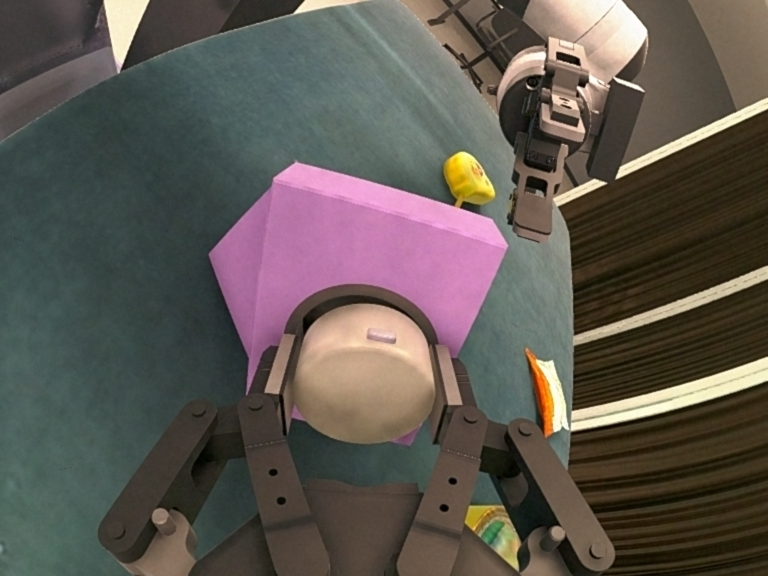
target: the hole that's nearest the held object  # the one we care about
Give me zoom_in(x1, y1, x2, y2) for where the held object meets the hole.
zoom_in(210, 200, 510, 500)
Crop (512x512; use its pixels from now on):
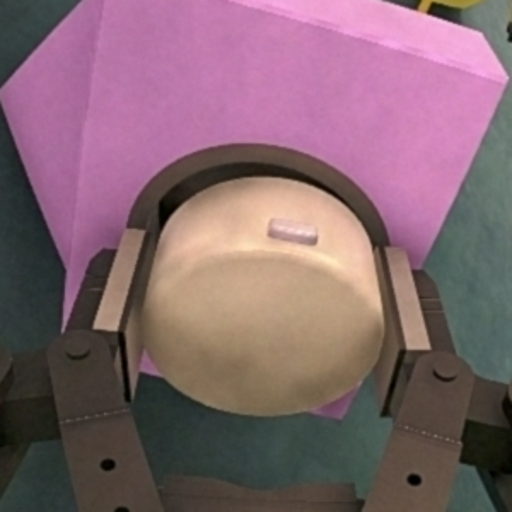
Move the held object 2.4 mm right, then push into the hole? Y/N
No. That move goes the wrong way. Tilt the held object's rear end 4 deg left, pivoting on its leading end. Move the held object 2.4 mm left. Then guide it straight in.
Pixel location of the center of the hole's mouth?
(255, 262)
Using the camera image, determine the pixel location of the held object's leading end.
(264, 267)
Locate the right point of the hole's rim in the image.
(368, 279)
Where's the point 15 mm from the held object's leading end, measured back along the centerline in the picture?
(263, 308)
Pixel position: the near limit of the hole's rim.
(271, 164)
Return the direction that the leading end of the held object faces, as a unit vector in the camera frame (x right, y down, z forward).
[-0.02, -0.50, 0.87]
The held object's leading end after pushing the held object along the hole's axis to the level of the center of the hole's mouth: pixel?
(265, 259)
